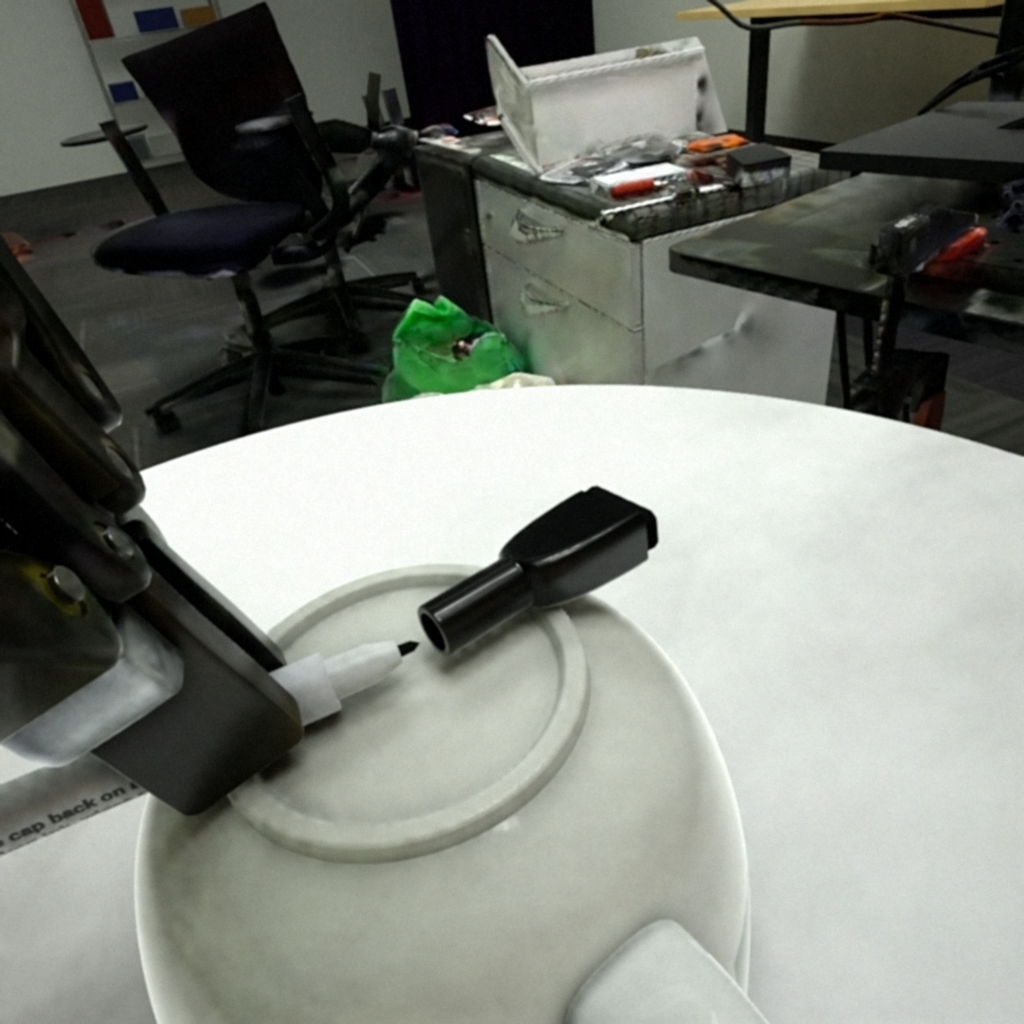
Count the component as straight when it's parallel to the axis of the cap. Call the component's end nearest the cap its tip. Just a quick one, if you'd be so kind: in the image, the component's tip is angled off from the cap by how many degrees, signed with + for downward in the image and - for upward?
+9°
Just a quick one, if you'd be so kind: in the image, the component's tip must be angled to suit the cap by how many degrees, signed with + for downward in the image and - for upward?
-9°
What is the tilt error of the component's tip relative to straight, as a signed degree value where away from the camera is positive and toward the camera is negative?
-12°
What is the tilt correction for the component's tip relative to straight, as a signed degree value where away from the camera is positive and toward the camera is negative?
+12°
